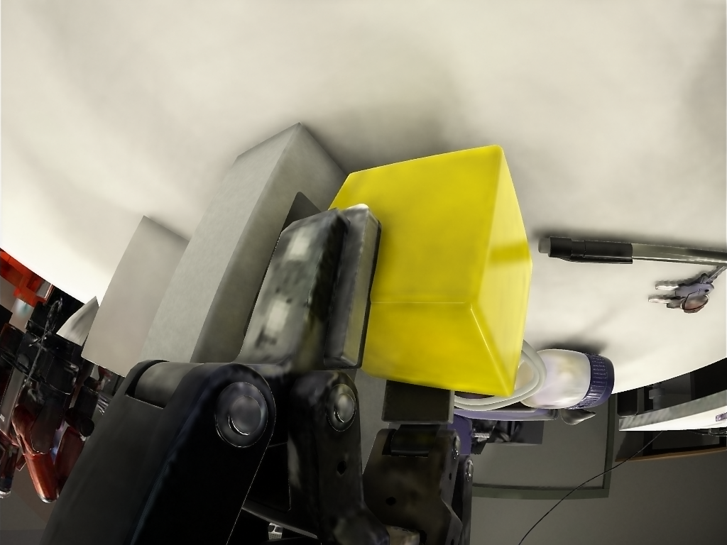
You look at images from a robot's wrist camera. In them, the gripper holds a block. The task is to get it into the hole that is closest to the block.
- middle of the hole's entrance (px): [325, 295]
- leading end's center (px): [358, 278]
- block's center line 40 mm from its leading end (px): [478, 277]
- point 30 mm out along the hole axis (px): [406, 288]
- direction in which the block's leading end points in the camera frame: [-0.80, 0.02, 0.59]
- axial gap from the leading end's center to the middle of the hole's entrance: 10 mm
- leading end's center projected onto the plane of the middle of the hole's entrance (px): [334, 281]
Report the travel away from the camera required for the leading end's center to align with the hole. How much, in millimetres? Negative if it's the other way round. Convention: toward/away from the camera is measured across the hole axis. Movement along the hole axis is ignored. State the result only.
-5
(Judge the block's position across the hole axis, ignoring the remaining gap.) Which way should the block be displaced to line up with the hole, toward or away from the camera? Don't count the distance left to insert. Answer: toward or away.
toward
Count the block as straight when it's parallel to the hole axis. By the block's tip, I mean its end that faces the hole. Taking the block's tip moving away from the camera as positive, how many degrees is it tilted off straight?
2°
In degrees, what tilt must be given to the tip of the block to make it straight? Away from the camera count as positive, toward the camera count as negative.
-2°
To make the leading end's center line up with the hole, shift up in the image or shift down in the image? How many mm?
down, 5 mm
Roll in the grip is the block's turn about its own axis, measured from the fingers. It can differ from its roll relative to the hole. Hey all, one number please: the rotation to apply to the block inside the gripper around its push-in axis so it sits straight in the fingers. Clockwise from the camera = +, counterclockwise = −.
-6°
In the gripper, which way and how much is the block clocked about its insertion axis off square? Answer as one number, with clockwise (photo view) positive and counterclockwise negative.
6°
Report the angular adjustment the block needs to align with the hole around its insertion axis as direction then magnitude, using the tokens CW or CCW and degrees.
CCW 7
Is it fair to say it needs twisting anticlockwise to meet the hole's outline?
Yes
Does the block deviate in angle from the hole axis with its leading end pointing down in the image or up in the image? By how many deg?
up, 5 deg
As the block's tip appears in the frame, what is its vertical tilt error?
Tip tilted up
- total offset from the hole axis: 7 mm
